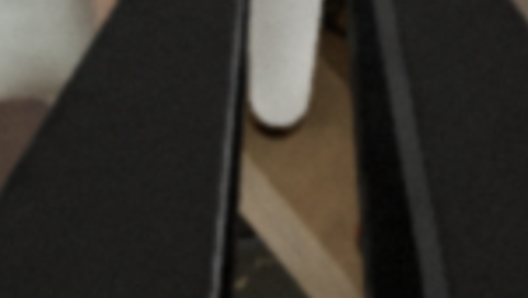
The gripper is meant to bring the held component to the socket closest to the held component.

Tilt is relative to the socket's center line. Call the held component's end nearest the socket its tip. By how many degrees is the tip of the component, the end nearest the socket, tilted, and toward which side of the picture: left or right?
3° to the right
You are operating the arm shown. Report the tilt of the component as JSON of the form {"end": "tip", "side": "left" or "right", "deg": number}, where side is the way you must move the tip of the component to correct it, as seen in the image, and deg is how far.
{"end": "tip", "side": "left", "deg": 3}
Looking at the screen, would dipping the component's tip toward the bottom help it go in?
No
